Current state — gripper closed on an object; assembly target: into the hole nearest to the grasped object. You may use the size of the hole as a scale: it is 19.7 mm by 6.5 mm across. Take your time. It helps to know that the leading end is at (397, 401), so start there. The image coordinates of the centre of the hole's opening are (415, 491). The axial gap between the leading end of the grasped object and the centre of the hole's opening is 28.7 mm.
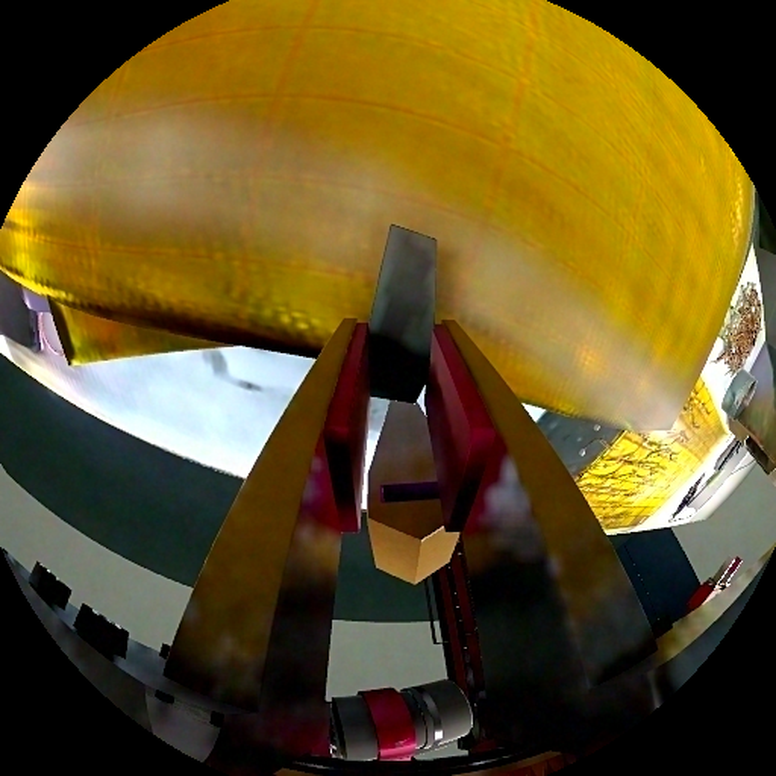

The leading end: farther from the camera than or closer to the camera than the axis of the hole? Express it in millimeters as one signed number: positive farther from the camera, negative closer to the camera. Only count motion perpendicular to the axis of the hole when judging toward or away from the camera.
8.2
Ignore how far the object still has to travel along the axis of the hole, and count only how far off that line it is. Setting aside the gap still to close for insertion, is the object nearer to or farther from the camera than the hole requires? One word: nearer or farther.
farther
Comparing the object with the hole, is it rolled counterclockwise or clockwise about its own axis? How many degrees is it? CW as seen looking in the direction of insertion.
1 degree clockwise
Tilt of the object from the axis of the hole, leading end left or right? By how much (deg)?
4 degrees left
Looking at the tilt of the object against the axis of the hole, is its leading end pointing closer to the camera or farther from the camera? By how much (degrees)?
5 degrees closer
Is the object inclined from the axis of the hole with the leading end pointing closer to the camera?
yes
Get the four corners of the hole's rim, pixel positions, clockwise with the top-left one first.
(383, 485), (444, 481), (448, 497), (383, 502)
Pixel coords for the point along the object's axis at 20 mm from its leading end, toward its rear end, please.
(403, 328)
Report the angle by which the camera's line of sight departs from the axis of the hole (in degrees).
35
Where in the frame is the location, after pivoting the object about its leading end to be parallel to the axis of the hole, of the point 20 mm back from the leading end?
(396, 330)
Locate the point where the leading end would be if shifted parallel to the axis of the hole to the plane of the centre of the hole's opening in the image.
(398, 471)
